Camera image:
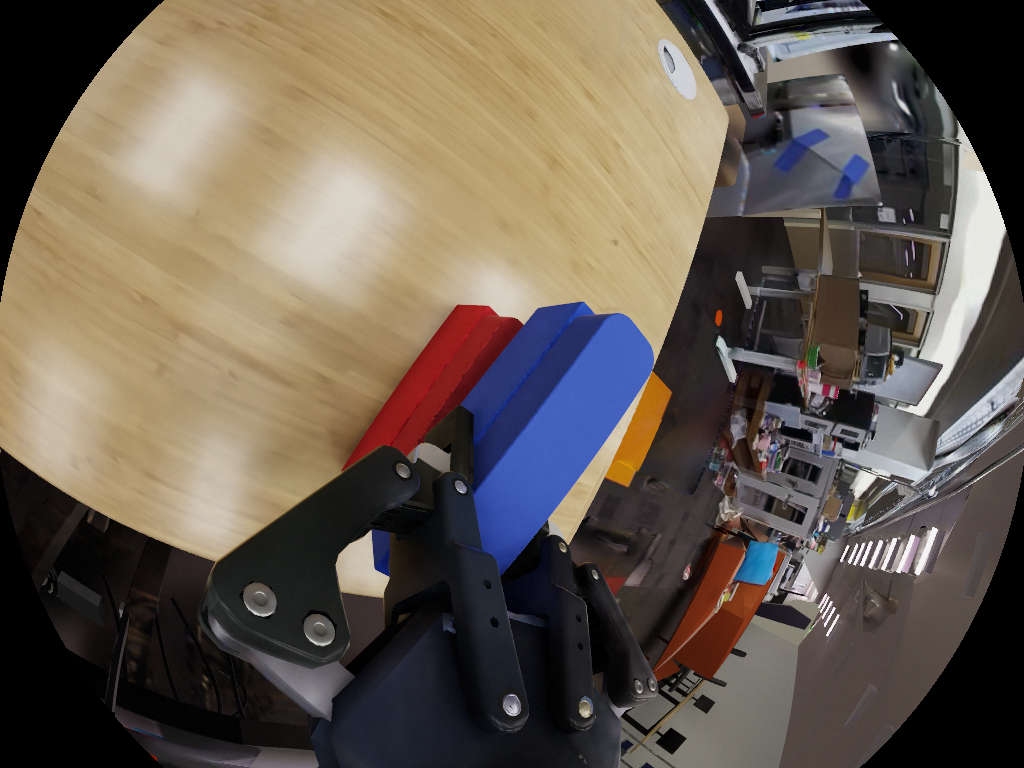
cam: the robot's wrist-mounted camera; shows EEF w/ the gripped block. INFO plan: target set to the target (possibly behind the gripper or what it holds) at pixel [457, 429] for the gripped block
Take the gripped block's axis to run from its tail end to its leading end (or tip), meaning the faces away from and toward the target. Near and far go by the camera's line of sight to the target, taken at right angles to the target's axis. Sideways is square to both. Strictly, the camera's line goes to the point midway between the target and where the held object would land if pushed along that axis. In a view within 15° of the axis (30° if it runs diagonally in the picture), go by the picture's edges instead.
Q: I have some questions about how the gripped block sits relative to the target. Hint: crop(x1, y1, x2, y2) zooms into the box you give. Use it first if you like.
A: crop(260, 260, 660, 660)
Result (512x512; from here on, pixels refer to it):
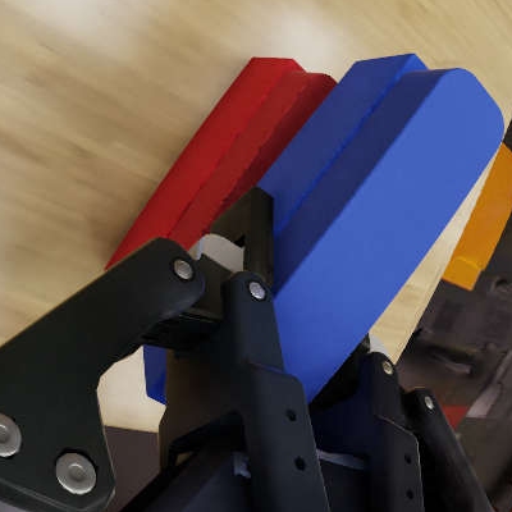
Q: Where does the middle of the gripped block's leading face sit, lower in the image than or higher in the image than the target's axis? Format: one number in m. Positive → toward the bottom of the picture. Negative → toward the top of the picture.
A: -0.0039
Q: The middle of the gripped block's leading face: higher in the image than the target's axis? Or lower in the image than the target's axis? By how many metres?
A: higher, 0.0039 m
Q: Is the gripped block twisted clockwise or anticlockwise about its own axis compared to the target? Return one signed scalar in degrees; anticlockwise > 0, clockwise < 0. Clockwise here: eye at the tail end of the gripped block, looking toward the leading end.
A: -2
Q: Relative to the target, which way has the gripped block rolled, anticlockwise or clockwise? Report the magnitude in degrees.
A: clockwise, 2°
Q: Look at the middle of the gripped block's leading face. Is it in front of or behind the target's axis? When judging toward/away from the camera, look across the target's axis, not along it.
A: behind
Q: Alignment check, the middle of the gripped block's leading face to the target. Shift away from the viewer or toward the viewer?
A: toward
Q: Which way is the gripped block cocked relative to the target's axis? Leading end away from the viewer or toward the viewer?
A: away
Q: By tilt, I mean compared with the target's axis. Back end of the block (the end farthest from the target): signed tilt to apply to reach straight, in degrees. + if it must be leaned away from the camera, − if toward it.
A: 13°
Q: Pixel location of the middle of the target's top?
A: [252, 217]
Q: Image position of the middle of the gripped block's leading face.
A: [279, 223]
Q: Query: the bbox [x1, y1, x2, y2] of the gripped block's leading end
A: [140, 59, 410, 373]
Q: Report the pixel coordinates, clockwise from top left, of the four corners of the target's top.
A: [320, 63], [362, 108], [193, 359], [133, 335]
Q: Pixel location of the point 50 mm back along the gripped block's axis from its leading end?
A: [337, 272]
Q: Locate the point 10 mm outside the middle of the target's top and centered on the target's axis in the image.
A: [264, 226]
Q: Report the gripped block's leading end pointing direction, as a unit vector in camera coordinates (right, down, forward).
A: [-0.38, -0.12, 0.92]
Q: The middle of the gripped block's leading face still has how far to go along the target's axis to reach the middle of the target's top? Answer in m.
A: 0.0127 m
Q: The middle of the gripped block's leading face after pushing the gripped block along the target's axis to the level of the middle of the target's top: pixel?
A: [263, 212]
